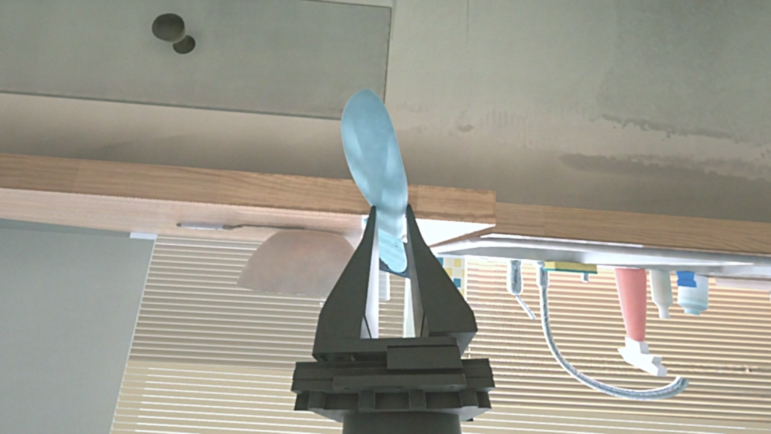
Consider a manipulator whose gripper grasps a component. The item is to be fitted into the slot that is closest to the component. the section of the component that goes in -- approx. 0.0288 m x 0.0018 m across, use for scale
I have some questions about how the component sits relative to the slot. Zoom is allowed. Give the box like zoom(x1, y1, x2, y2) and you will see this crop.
zoom(350, 210, 450, 310)
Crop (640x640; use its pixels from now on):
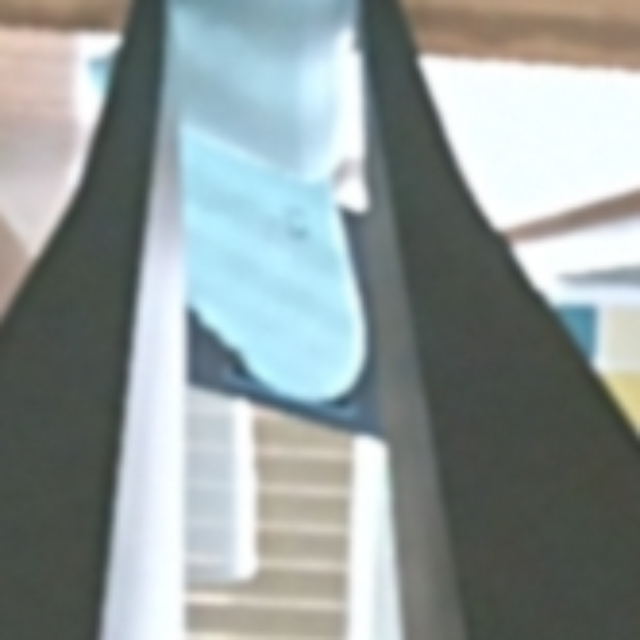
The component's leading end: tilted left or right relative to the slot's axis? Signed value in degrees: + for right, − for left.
2
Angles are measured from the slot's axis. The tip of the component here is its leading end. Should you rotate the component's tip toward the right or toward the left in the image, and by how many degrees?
Toward the left, 2°
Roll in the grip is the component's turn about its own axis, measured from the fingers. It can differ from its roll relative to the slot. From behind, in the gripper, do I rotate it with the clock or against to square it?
against
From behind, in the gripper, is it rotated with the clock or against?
with
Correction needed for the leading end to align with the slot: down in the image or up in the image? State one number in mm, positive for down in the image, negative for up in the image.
0
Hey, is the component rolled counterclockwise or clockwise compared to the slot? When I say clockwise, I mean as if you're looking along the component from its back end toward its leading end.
clockwise
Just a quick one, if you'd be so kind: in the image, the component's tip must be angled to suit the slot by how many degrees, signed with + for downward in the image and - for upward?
-14°
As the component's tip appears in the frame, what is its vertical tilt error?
Tip tilted down
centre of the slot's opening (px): (289, 391)
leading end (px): (290, 391)
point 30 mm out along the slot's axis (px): (289, 397)
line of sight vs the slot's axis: 2 degrees
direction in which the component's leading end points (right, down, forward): [0.07, 0.41, 0.91]
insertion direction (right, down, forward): [0.04, 0.18, 0.98]
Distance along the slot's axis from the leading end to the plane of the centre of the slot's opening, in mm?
Hard to tell when looking along the axis: probably 0 to 12 mm. A look from the side would settle it.
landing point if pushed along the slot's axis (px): (290, 391)
